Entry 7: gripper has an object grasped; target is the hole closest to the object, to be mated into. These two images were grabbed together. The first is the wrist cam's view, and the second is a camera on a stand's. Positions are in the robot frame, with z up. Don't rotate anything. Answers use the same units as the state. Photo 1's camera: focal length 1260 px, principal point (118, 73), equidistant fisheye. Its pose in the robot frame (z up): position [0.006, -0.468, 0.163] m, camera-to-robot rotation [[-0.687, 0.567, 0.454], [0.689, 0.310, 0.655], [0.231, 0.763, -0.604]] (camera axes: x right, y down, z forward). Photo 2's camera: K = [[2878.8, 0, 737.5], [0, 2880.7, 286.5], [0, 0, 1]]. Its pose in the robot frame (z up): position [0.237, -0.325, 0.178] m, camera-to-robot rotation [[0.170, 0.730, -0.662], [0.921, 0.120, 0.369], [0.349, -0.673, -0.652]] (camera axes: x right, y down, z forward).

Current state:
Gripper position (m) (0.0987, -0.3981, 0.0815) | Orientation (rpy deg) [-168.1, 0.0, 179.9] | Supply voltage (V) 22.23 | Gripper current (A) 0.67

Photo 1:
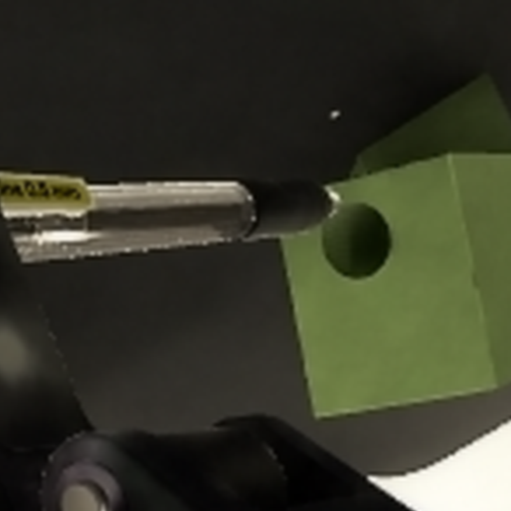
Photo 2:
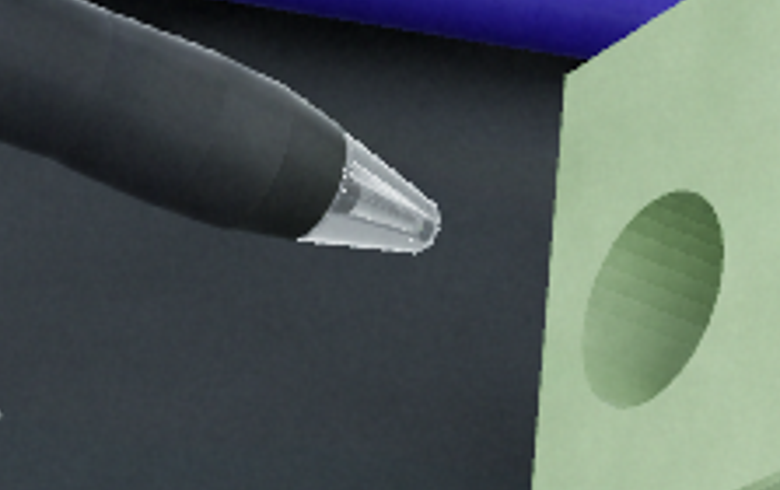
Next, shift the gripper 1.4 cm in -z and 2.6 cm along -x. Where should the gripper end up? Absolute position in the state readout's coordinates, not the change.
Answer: (0.0727, -0.3981, 0.0675)
